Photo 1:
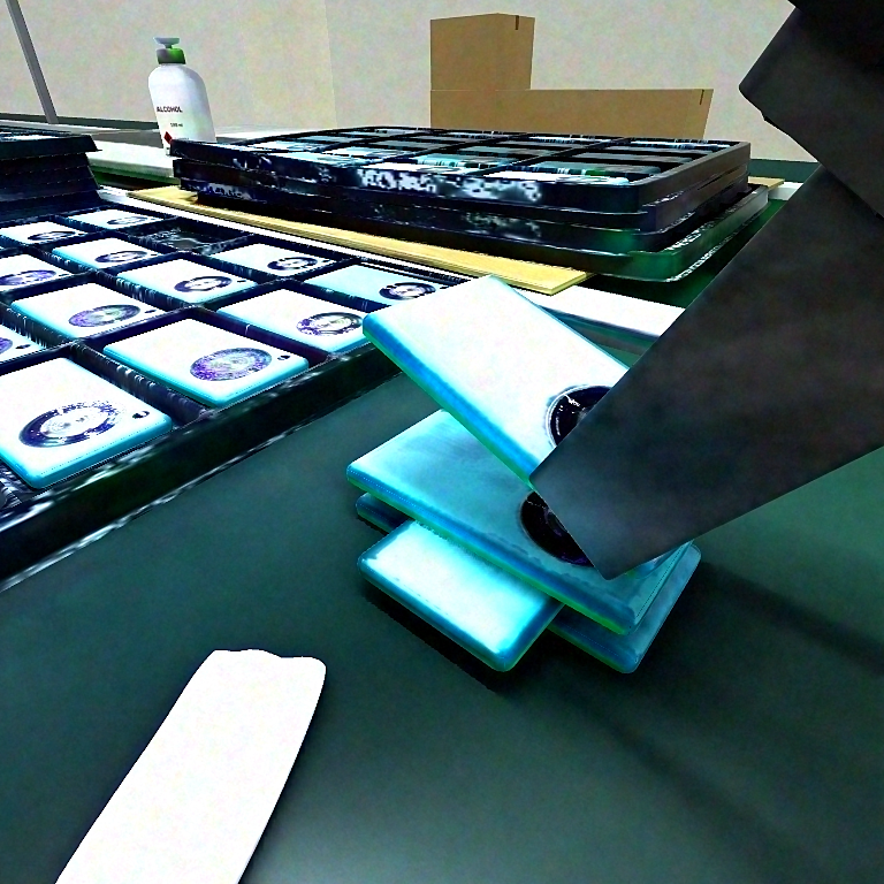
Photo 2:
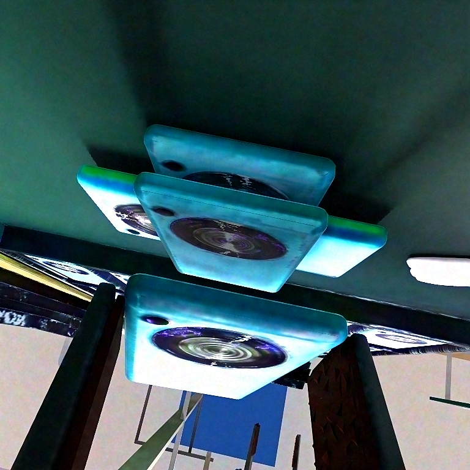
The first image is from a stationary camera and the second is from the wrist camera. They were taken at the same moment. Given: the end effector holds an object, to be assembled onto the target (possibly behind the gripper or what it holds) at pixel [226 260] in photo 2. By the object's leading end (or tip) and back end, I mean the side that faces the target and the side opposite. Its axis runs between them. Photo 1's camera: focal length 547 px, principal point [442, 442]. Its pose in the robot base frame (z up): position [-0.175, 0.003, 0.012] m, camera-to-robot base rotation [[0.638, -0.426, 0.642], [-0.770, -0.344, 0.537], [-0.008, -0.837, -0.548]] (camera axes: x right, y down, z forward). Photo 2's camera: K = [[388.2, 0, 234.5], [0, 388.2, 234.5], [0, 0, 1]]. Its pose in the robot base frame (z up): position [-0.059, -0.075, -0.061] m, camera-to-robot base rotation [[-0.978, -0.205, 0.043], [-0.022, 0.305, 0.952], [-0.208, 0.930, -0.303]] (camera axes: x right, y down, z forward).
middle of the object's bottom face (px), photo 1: [543, 399]
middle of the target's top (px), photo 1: [514, 484]
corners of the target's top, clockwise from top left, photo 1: [345, 463], [443, 404], [704, 508], [632, 619]
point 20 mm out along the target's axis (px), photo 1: [518, 432]
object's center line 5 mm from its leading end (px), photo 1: [548, 385]
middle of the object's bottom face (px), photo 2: [207, 347]
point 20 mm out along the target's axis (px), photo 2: [215, 309]
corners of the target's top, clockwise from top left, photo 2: [131, 193], [324, 233], [276, 294], [177, 273]
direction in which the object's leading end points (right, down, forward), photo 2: [0.12, -0.84, 0.53]
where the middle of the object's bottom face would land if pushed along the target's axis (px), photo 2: [227, 255]
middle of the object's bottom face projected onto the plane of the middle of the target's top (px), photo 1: [533, 494]

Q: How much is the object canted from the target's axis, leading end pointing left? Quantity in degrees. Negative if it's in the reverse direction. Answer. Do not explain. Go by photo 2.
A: 3.9

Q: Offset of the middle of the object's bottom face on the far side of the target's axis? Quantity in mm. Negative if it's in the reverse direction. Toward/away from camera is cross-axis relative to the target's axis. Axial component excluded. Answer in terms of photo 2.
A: -7.6

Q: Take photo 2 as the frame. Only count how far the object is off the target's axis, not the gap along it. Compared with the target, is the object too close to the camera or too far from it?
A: Too close

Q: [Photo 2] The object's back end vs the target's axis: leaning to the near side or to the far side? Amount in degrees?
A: near side, 14.2°

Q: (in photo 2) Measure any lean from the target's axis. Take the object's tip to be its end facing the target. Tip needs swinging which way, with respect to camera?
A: Toward the camera.

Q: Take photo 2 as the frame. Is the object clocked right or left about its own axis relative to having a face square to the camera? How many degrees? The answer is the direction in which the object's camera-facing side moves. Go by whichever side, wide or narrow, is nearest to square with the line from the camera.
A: right, 7.7°

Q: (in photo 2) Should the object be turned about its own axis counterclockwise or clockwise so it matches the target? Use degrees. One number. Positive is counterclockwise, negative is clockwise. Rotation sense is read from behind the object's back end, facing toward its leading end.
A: 10.1

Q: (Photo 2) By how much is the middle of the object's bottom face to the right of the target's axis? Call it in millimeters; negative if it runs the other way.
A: 0.1

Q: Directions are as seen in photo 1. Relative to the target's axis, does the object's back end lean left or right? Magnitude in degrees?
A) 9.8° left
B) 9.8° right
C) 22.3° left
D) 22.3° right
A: B

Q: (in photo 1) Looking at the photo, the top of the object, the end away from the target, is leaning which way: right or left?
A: right
